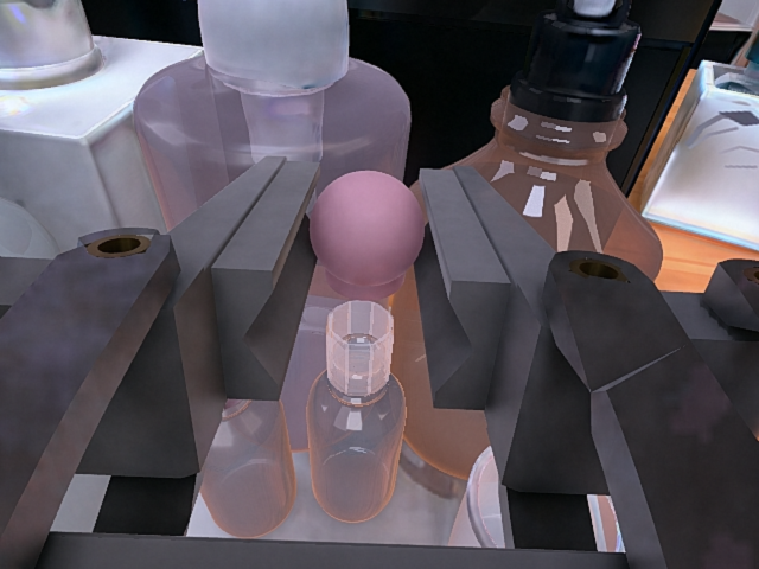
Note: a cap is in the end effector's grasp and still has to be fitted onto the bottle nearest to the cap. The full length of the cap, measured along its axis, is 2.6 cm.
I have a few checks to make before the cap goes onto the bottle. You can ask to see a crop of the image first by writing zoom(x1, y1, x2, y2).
zoom(190, 90, 460, 360)
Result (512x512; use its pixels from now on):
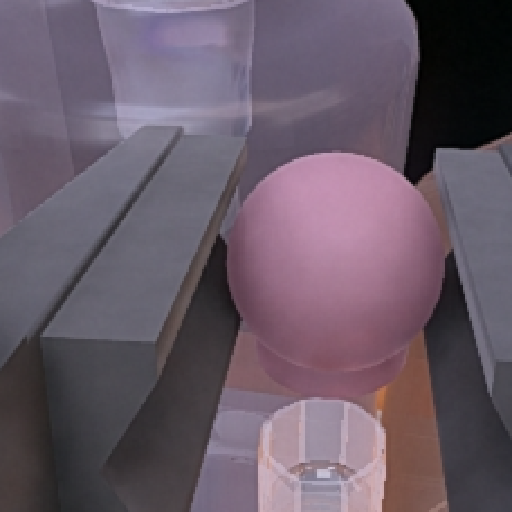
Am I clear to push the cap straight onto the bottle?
Yes. It's lined up and straight, so slide it straight on.
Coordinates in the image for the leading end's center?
(331, 347)
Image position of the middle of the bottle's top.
(324, 439)
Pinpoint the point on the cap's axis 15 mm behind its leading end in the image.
(336, 249)
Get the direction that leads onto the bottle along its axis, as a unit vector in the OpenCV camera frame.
[-0.06, 0.74, 0.67]
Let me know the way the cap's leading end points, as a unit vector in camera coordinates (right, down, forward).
[-0.06, 0.74, 0.67]
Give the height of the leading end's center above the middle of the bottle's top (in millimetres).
16.9
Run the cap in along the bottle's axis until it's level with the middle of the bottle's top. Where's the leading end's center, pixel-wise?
(327, 439)
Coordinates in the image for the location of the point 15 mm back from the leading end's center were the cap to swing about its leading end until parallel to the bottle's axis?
(336, 249)
